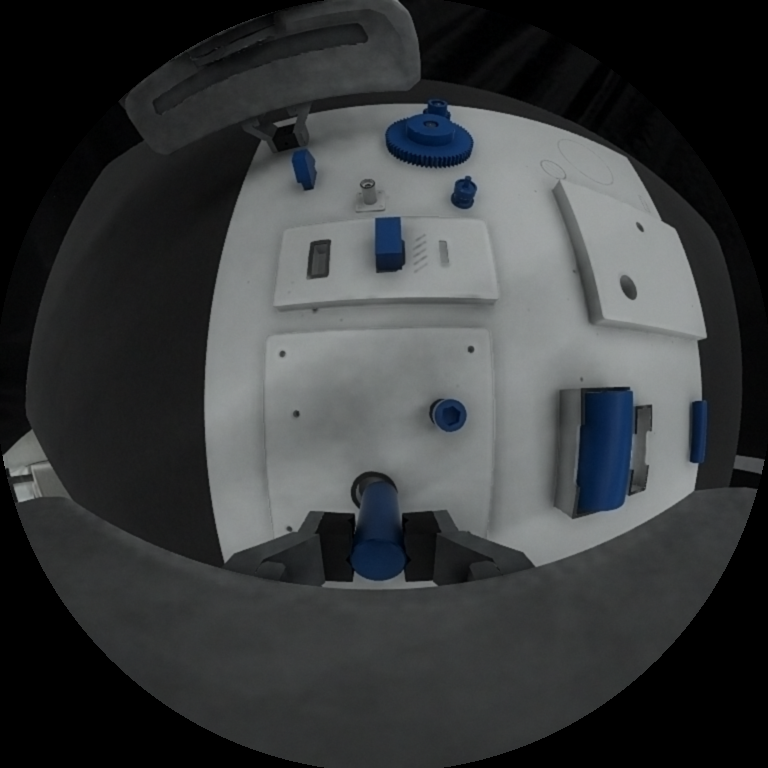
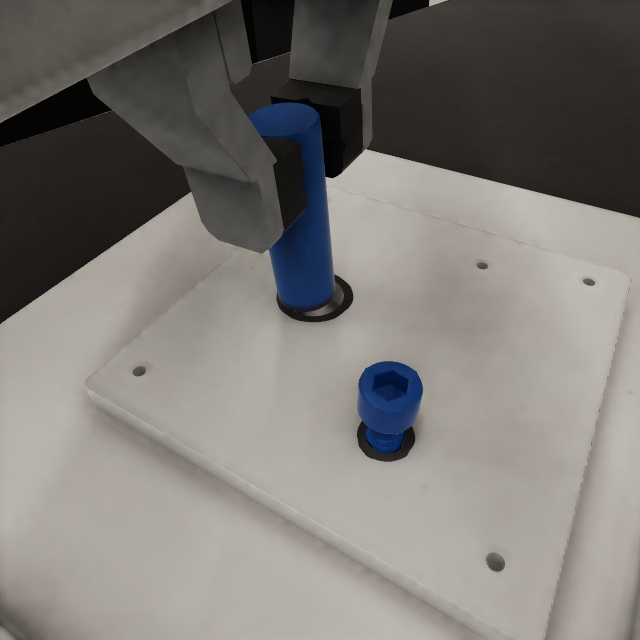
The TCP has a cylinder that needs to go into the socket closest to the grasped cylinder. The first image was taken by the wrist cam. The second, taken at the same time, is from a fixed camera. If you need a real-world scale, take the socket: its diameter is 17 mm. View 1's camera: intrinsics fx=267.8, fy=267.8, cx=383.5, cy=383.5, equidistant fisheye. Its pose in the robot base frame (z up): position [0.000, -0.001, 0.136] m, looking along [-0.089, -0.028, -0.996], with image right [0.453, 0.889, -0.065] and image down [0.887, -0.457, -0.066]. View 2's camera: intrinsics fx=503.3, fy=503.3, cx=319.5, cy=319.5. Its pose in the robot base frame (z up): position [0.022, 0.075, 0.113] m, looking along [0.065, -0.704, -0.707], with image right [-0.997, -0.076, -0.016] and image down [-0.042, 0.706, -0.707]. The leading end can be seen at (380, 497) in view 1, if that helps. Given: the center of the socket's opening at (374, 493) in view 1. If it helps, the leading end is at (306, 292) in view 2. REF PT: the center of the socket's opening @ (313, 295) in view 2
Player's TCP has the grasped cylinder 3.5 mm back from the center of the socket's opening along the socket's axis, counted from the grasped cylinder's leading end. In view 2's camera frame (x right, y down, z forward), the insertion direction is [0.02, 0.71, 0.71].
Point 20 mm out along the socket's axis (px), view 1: (369, 510)
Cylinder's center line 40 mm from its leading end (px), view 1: (378, 542)
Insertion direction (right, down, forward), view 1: [0.07, 0.07, 1.00]
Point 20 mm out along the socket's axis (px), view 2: (312, 238)
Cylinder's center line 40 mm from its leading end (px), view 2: (289, 162)
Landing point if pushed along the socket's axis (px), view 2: (307, 301)
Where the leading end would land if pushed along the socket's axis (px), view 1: (380, 494)
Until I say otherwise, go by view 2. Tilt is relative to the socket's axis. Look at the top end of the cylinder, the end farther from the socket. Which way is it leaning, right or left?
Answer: Left
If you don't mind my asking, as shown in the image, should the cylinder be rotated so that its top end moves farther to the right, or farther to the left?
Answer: Its top end should move 4° farther to the right.
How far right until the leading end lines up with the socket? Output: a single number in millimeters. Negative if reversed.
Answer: 2.0
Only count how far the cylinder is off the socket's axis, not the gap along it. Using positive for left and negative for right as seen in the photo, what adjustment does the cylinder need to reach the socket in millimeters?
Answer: -2.0 mm
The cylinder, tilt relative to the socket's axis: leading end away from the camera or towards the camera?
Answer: Away
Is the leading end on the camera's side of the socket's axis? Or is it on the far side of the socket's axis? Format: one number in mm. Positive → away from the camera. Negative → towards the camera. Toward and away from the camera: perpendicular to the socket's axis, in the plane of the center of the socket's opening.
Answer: -2.4
